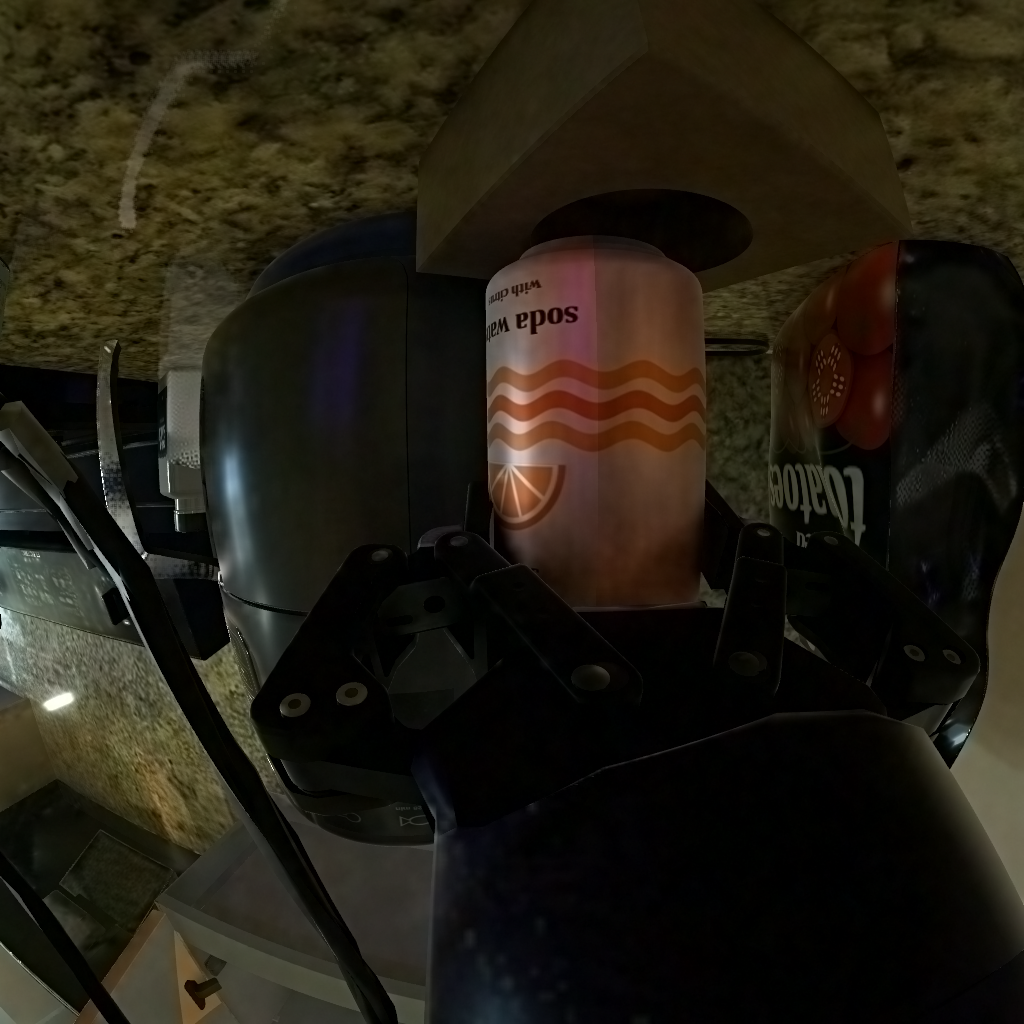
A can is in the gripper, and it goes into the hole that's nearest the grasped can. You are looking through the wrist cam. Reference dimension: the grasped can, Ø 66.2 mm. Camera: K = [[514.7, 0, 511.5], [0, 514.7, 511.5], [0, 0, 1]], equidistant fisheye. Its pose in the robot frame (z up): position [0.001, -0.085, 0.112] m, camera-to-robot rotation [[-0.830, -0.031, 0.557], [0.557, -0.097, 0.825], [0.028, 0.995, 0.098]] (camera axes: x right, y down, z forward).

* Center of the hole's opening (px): [642, 242]
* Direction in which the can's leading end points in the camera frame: [-0.01, -0.99, -0.15]
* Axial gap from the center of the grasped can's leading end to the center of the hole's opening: 3.1 mm
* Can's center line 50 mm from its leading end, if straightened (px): [600, 418]
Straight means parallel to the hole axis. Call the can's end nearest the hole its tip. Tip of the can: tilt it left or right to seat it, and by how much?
Left by 2°
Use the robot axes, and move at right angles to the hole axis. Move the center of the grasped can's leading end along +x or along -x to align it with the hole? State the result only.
-x
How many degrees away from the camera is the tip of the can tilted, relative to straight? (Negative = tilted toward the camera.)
-3°
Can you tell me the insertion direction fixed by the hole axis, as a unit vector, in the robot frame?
[0.00, 0.00, -1.00]
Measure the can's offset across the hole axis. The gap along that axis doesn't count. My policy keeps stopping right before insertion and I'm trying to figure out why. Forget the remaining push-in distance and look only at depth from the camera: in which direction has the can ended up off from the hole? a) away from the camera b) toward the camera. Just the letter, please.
a
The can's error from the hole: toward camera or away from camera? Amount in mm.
Away from camera, 6.2 mm.
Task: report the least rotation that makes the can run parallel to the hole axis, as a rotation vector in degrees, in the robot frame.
[2, -3, 0]
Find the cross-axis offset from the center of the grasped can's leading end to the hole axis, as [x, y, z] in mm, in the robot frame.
[-16.8, -0.2, 0.0]
